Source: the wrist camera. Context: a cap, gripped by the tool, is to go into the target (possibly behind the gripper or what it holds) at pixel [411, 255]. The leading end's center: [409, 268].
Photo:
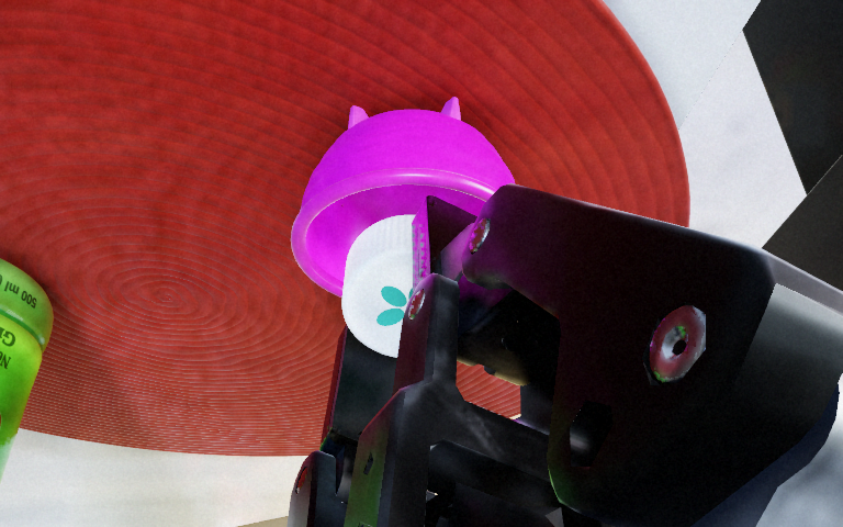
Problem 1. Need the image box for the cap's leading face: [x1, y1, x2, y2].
[346, 212, 472, 318]
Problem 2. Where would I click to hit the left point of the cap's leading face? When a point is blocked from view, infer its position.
[346, 267]
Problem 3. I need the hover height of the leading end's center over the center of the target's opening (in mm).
8 mm
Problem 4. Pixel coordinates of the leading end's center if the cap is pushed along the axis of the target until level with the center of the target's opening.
[409, 240]
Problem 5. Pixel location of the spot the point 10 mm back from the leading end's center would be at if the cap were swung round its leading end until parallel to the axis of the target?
[408, 305]
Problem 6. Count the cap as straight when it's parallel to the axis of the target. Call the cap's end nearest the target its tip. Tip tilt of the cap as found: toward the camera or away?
As found, the tip is tilted 24° away from the camera.
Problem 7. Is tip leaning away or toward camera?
away
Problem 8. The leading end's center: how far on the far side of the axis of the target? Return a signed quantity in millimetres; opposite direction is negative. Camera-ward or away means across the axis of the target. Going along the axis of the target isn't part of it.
-6
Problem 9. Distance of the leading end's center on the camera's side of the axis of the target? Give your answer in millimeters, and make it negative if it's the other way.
6
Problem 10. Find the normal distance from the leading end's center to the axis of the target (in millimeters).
6 mm
